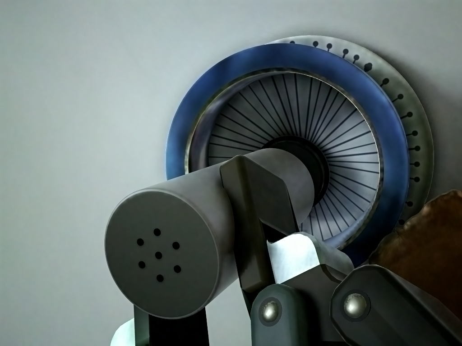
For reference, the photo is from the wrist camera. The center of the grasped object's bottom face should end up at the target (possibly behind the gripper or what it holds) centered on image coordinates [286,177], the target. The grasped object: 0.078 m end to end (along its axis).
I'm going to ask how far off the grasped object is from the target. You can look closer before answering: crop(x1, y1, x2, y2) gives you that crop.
crop(90, 20, 350, 280)
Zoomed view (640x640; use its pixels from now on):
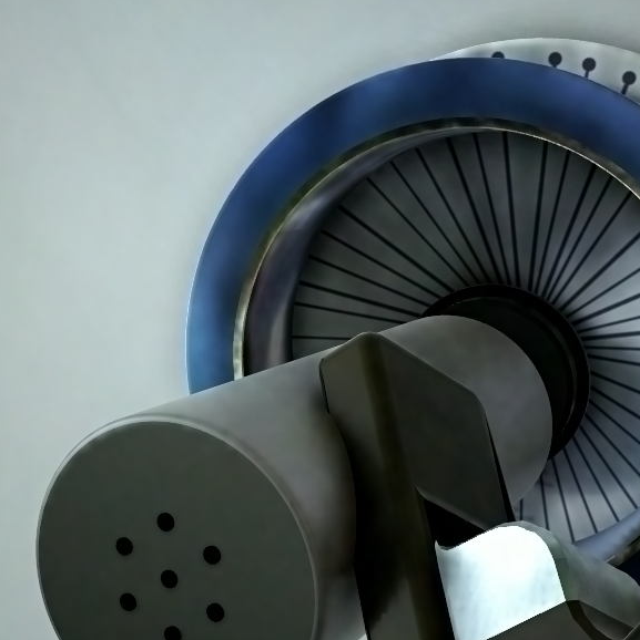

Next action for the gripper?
Swing the grasped object's back end 6° right, pivoting on its leading end. Then push it straight on.

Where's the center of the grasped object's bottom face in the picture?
(449, 420)

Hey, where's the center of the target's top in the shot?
(483, 388)

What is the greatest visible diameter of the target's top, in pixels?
179 px

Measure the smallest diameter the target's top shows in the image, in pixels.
169 px

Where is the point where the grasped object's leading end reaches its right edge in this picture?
(552, 429)

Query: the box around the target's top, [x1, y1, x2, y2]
[398, 300, 572, 474]

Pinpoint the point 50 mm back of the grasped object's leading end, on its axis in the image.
(301, 503)

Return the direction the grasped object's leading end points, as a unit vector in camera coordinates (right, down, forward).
[0.41, -0.16, 0.90]

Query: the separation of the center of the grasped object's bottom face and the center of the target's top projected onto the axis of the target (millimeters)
25.3 mm

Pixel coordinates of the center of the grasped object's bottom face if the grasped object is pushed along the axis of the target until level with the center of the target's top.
(483, 390)

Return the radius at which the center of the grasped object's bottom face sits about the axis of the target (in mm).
0.5 mm
